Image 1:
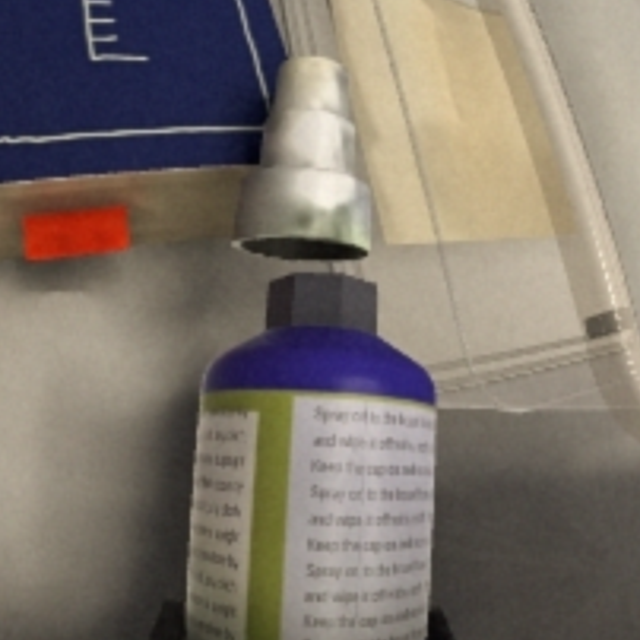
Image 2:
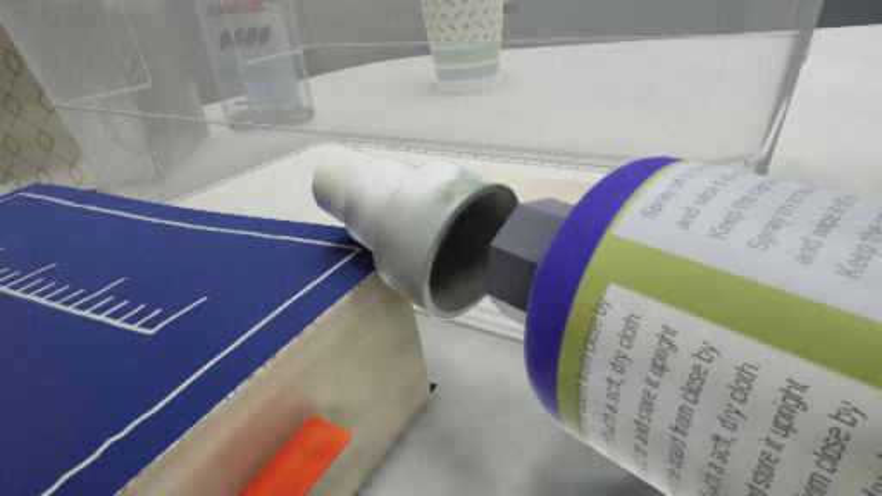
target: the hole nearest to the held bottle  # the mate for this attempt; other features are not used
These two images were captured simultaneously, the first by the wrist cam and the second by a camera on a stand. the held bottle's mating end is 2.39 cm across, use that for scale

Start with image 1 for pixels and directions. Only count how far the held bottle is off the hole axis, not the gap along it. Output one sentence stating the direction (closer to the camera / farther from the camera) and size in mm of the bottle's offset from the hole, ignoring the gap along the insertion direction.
The bottle is 2.4 mm farther from the camera.
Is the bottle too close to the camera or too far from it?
Too far
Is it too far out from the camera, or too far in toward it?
Too far out from the camera, 2.4 mm.
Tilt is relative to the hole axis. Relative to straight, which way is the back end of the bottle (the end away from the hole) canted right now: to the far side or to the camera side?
Camera side
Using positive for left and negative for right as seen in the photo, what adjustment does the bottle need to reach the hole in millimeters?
+6.0 mm
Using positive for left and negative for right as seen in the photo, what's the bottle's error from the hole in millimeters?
-6.0 mm
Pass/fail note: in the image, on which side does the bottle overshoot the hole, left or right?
Right
